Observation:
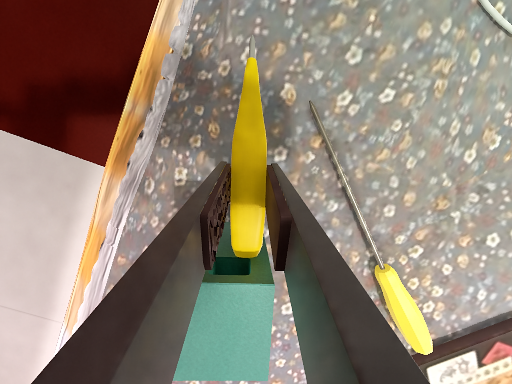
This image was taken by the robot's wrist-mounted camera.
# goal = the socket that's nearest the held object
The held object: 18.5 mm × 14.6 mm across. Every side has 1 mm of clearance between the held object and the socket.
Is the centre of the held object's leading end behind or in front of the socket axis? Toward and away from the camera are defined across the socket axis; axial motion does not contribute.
behind

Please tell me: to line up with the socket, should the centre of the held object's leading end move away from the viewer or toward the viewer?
toward

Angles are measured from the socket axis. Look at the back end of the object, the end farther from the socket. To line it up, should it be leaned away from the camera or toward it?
Toward it

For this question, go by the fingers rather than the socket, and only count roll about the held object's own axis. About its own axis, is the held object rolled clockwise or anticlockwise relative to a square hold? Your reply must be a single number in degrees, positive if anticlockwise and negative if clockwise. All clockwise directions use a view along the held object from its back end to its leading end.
2

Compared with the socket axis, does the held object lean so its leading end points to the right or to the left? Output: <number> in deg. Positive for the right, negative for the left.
1
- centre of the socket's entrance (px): (230, 265)
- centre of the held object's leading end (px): (246, 253)
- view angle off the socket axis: 59 deg
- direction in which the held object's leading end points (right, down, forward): [-0.03, 0.99, 0.12]
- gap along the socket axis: 2 mm
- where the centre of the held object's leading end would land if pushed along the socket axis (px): (246, 257)
